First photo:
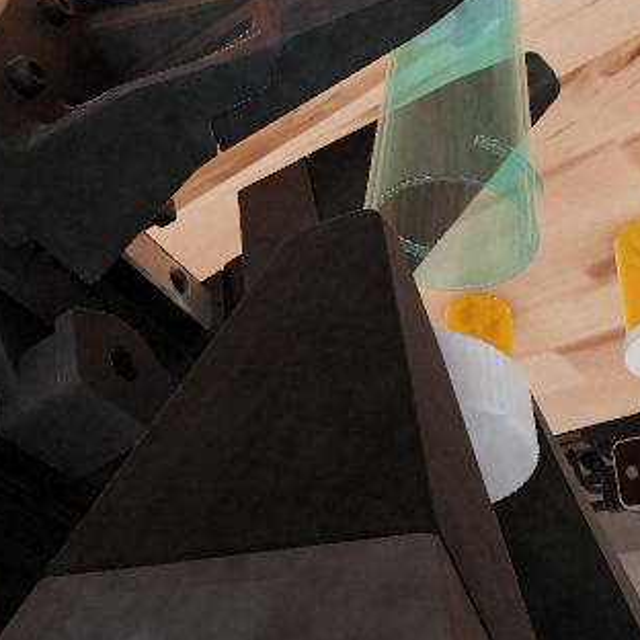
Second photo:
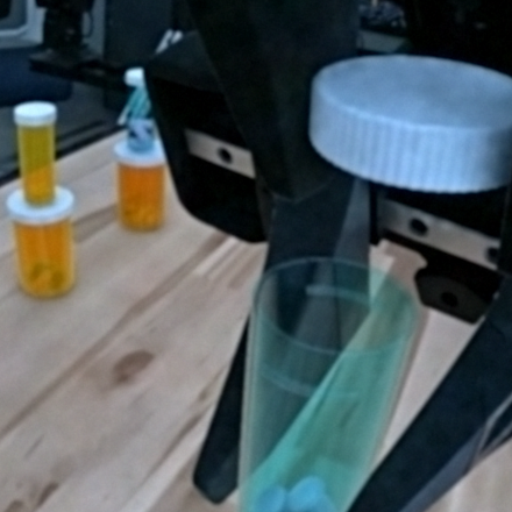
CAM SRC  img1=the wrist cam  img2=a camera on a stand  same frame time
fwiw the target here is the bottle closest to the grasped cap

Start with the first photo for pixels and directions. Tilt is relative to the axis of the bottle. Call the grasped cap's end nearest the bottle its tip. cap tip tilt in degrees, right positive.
-7
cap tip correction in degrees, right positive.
7
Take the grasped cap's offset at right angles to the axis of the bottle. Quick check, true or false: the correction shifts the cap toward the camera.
False
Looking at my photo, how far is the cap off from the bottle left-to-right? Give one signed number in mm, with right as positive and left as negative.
-4.6 mm
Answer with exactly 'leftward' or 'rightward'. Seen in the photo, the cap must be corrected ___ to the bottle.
rightward
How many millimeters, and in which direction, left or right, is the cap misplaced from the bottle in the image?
4.6 mm, left
